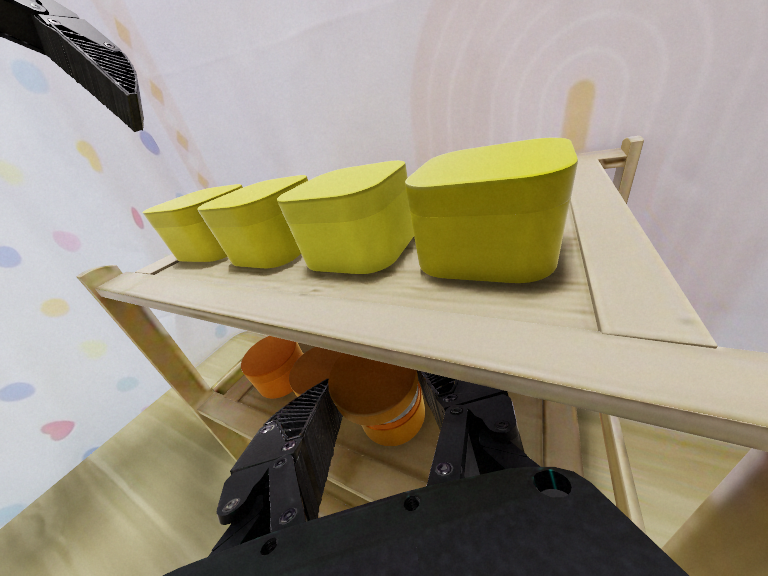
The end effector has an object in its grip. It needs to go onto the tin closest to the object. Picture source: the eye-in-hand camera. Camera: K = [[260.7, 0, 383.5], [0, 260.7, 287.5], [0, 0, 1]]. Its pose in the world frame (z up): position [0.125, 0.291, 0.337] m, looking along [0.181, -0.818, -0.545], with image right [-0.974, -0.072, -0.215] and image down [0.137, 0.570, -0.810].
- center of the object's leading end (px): (375, 382)
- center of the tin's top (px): (384, 389)
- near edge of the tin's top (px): (396, 420)
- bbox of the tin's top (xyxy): [351, 362, 418, 423]
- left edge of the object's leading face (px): (334, 399)
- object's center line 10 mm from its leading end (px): (371, 372)
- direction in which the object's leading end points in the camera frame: [0.21, 0.79, 0.58]
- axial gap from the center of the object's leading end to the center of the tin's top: 32.9 mm
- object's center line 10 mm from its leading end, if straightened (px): (371, 371)
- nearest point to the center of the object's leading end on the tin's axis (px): (374, 360)
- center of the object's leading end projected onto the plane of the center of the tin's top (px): (386, 412)

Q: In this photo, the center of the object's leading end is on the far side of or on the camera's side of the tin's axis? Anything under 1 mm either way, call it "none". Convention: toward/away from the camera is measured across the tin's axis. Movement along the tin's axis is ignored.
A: camera's side

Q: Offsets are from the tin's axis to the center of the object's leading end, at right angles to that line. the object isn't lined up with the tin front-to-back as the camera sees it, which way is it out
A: forward, toward the camera

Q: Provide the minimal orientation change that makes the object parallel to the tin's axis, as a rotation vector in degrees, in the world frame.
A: [2, 0, 0]

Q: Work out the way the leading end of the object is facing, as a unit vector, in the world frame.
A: [0.00, -0.04, -1.00]

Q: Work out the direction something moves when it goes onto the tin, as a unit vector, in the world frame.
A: [0.00, 0.00, -1.00]

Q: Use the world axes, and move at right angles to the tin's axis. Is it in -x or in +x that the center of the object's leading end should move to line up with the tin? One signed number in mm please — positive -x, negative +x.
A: -2.5
